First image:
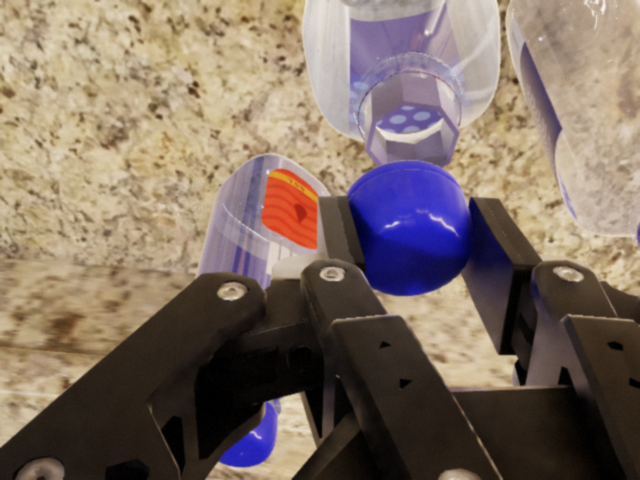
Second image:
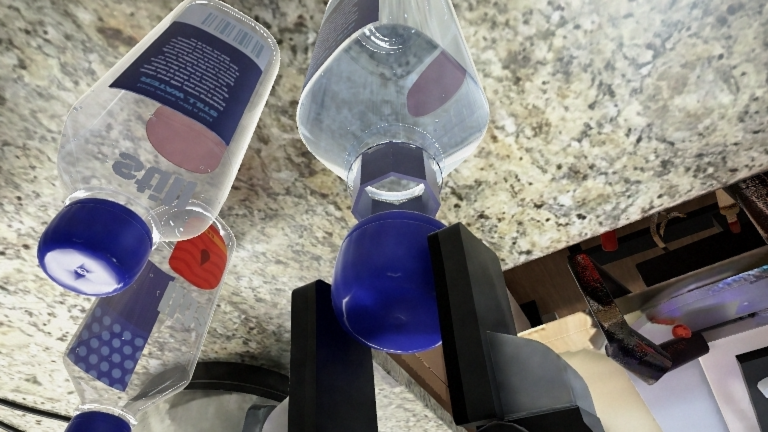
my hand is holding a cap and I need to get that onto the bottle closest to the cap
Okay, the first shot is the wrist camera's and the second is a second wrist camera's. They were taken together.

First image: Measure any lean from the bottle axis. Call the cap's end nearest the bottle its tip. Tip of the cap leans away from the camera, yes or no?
No
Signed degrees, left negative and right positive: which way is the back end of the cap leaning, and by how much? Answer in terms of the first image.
+4°
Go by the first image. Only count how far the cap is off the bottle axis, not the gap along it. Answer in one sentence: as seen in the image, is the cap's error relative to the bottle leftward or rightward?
Its error is leftward.
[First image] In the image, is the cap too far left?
Yes
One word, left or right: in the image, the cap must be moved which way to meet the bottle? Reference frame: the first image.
right
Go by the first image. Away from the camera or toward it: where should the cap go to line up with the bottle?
Toward it
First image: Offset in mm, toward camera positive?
-2.4 mm
